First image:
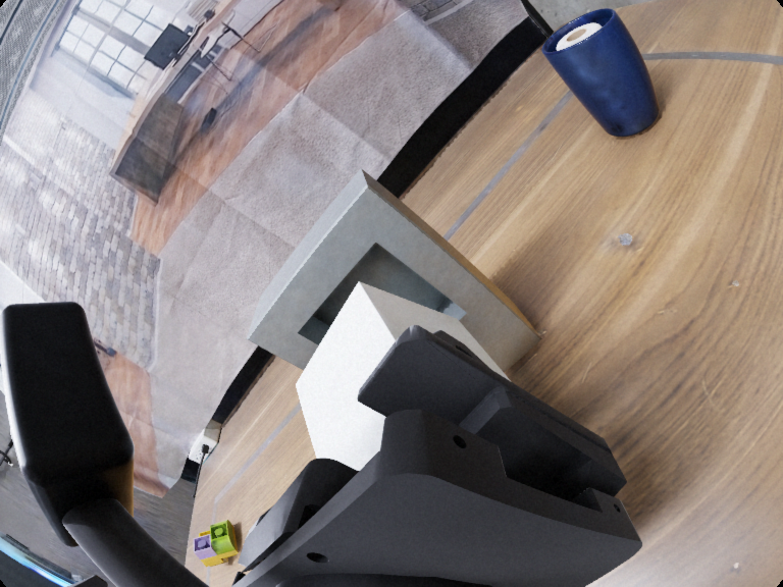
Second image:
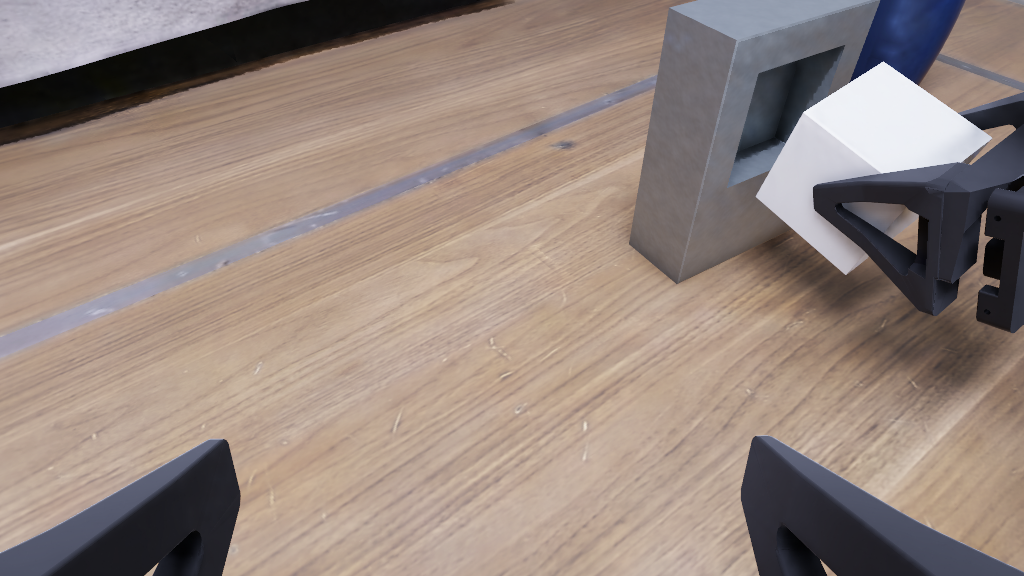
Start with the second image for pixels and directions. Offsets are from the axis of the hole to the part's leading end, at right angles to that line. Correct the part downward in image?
Yes
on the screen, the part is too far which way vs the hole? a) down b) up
b
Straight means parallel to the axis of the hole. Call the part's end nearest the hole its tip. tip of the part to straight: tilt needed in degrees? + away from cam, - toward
+12°
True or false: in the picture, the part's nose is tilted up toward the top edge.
True
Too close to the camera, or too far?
Too close.
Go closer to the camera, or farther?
Farther.
